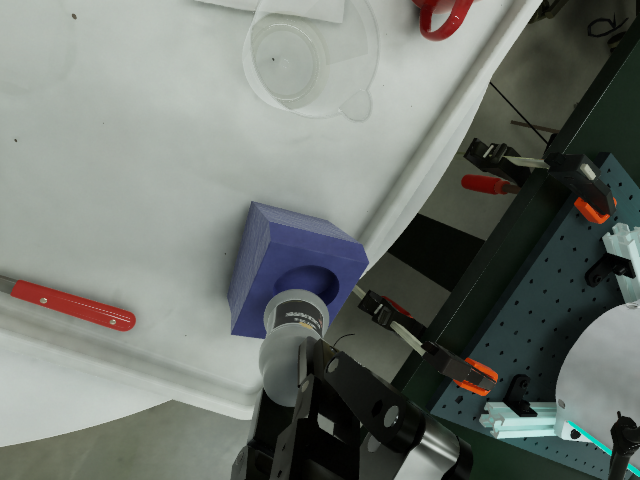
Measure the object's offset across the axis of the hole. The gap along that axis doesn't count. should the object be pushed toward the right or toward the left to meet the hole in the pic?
toward the right
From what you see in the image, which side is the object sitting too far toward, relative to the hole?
The left
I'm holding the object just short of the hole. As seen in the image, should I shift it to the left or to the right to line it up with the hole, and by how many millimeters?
To the right, 9.8 mm
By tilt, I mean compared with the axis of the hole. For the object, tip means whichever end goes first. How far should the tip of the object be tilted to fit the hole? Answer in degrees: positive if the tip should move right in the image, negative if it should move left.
-6°
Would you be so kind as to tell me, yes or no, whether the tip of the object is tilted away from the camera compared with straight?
Yes
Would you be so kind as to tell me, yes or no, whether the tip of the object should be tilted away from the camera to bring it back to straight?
No
